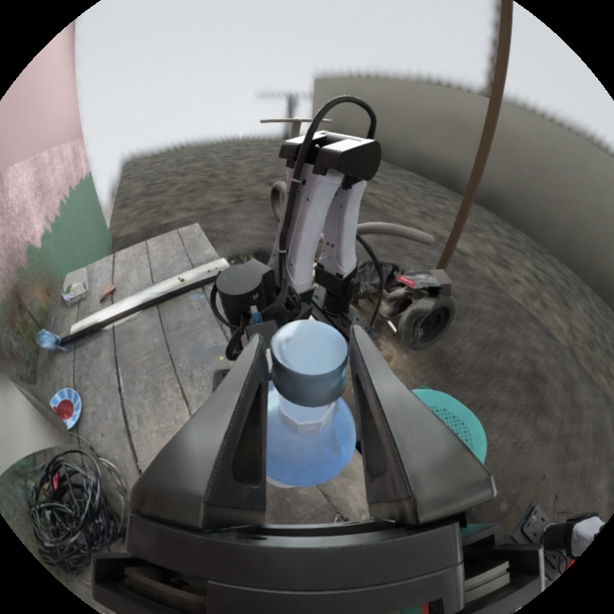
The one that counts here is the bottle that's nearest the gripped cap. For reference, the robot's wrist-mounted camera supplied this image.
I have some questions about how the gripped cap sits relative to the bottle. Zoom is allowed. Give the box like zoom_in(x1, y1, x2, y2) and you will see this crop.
zoom_in(250, 320, 390, 460)
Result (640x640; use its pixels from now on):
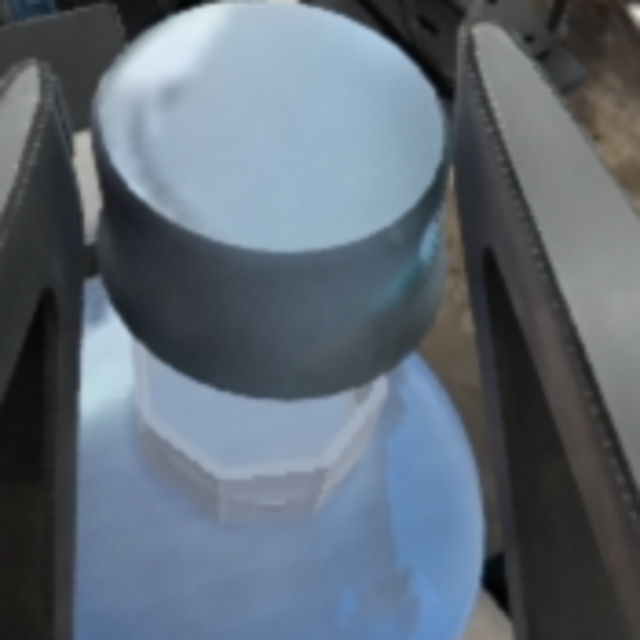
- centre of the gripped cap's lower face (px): (271, 251)

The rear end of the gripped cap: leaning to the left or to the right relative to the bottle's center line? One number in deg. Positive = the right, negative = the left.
-1

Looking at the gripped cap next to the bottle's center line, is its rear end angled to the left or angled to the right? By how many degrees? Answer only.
left, 1°
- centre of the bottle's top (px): (260, 359)
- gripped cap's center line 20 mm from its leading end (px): (286, 116)
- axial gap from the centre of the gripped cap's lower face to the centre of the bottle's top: 16 mm

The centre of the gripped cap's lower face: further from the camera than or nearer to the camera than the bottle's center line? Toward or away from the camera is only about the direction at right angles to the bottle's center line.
further

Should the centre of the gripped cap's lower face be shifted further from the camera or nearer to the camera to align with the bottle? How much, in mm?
nearer, 4 mm

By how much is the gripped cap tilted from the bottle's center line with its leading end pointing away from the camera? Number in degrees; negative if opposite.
-5
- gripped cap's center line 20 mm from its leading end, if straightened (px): (287, 134)
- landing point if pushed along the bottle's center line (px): (262, 322)
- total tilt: 5°
